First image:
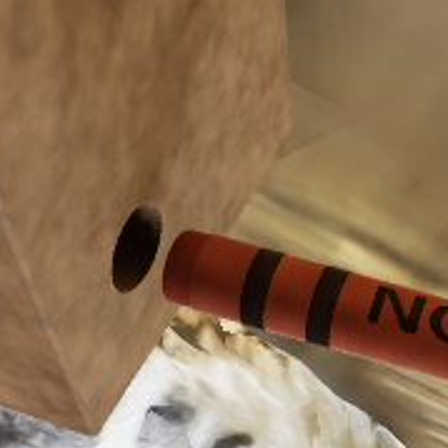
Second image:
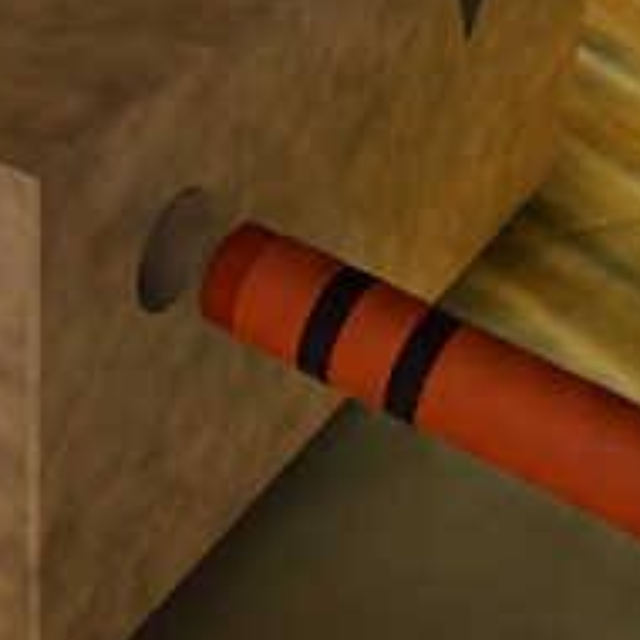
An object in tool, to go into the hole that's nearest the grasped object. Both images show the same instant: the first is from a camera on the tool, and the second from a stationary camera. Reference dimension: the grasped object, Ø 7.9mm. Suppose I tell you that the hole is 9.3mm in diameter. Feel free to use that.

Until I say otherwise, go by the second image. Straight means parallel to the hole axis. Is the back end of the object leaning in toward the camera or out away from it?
away

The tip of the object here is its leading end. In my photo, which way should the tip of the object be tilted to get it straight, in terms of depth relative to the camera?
Away from the camera

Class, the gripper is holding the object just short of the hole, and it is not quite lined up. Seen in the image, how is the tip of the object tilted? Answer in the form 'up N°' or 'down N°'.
up 4°
